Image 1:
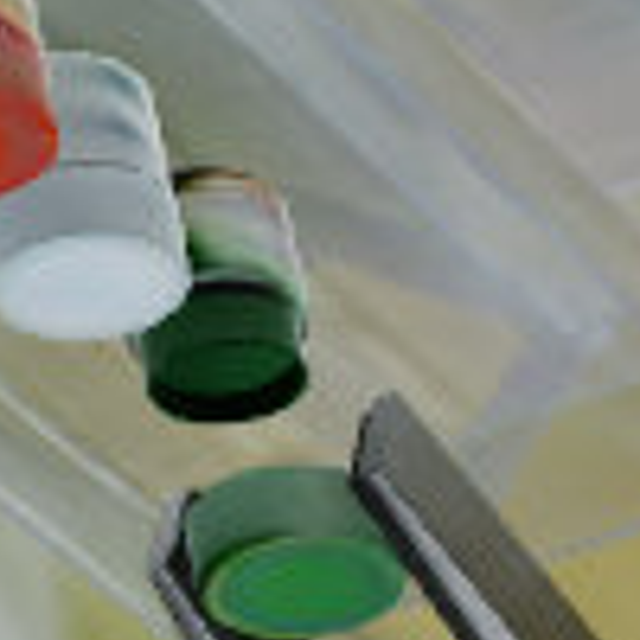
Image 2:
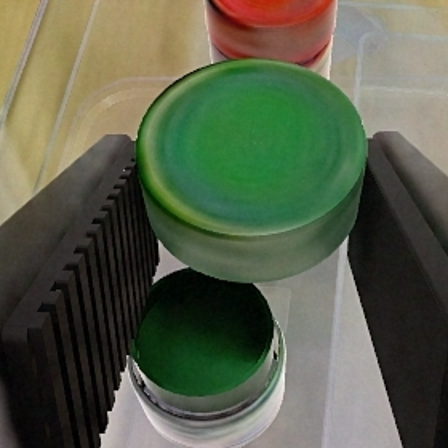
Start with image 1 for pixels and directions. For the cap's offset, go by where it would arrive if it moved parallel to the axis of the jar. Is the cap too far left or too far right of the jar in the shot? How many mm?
Right, 4.8 mm
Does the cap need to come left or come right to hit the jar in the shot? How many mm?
Left, 4.8 mm
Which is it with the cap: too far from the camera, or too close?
Too close to the camera, 13.2 mm.
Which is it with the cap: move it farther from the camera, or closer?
Move it farther from the camera, 13.2 mm.
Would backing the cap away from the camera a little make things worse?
No
